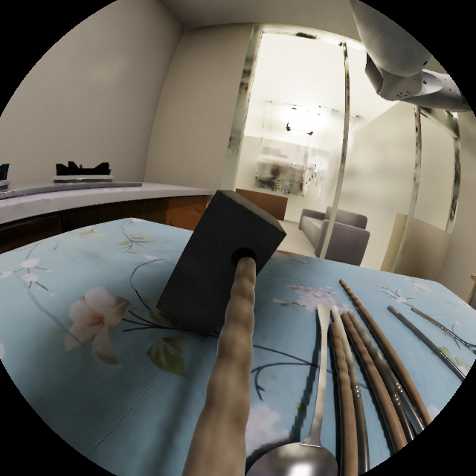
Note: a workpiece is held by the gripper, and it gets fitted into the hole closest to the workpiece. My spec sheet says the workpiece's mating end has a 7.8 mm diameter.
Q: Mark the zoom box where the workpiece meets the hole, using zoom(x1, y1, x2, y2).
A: zoom(190, 210, 290, 310)
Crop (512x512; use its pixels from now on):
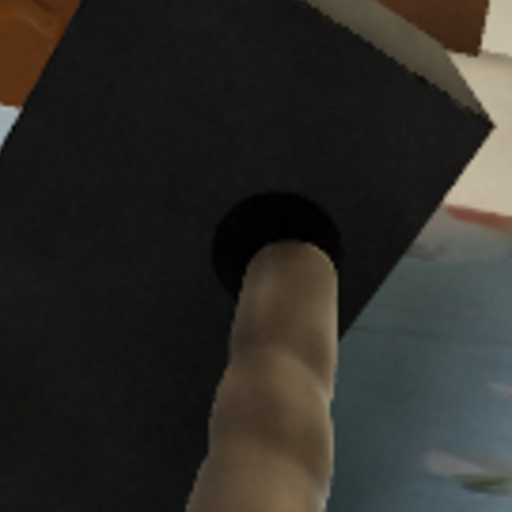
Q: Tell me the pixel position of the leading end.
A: [291, 278]
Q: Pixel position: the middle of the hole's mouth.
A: [277, 254]
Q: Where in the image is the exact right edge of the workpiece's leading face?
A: [336, 286]
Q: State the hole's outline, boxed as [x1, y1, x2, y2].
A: [211, 191, 343, 315]
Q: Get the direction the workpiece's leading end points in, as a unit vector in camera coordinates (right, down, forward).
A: [0.10, -0.26, 0.96]
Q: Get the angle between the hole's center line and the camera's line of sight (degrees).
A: 22°
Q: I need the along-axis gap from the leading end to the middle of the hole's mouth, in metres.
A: 0.012 m
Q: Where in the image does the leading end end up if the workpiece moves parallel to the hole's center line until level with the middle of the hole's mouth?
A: [298, 231]
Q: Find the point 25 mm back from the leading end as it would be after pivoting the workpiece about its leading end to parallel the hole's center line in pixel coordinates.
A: [267, 437]
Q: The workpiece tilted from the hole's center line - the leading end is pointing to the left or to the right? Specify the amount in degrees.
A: 0°
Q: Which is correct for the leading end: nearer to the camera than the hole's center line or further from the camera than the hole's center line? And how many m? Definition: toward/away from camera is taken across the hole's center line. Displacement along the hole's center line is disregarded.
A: nearer, 0.003 m
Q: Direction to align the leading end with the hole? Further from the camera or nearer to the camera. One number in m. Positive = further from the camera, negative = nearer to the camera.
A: +0.003
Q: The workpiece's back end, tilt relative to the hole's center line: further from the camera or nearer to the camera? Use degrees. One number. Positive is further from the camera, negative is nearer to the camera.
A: 0
